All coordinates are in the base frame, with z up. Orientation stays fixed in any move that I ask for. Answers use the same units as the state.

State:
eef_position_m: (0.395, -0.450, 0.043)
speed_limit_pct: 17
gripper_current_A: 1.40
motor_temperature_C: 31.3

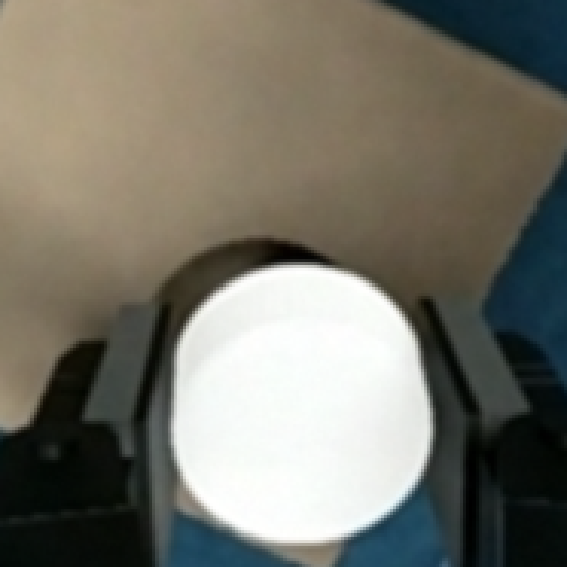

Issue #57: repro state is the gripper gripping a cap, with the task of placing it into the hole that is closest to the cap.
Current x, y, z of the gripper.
(0.395, -0.450, 0.043)
